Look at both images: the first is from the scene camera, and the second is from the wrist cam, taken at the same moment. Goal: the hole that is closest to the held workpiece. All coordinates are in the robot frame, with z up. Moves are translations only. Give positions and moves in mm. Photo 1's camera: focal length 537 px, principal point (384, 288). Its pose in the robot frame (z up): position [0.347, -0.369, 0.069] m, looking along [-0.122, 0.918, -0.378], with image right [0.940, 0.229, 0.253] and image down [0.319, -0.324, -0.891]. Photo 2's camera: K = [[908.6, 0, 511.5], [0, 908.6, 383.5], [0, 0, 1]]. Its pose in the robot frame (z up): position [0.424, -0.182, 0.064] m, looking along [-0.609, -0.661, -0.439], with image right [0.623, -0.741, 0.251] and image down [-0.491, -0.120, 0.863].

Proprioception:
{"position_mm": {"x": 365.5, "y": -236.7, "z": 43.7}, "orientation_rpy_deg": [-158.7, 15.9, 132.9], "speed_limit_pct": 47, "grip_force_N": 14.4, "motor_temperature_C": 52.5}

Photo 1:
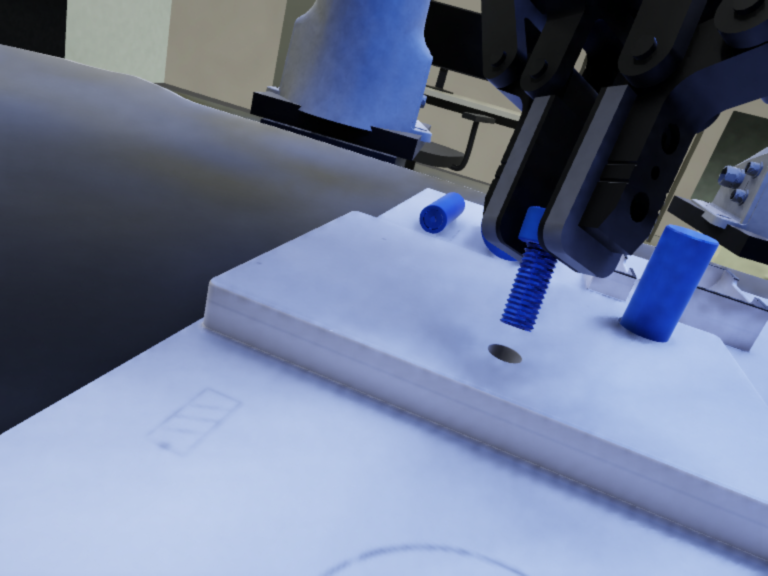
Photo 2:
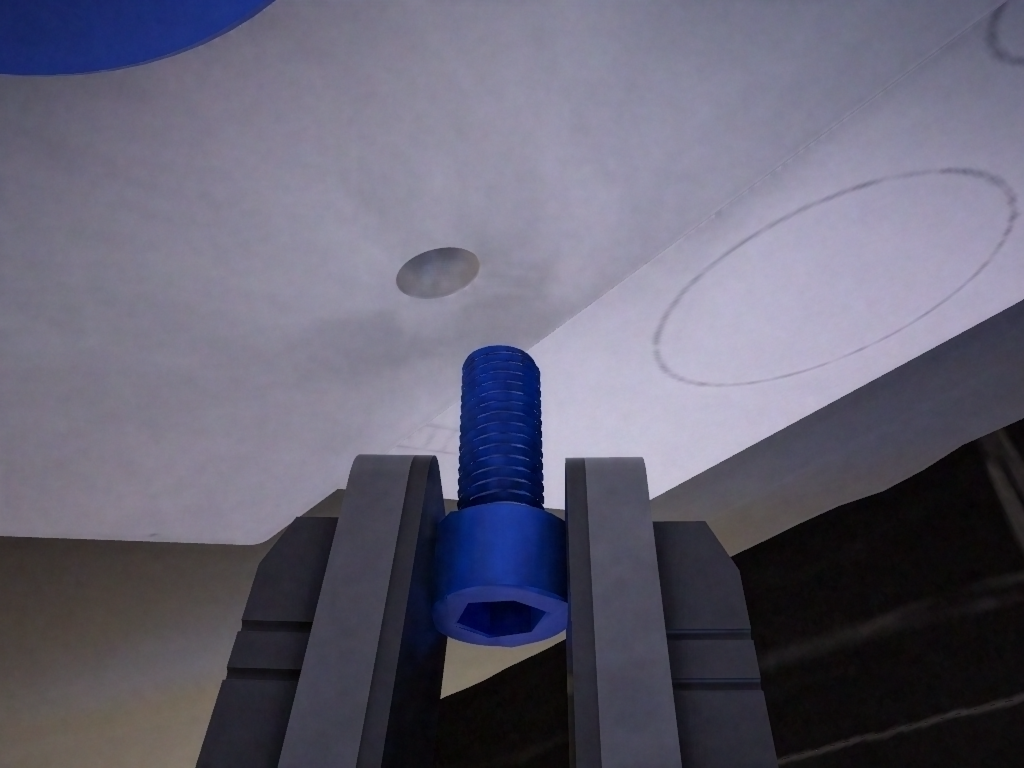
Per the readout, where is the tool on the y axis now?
-236.7
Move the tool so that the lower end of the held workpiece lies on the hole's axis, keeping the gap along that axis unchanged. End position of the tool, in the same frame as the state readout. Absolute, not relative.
{"x": 366.3, "y": -230.6, "z": 43.7}
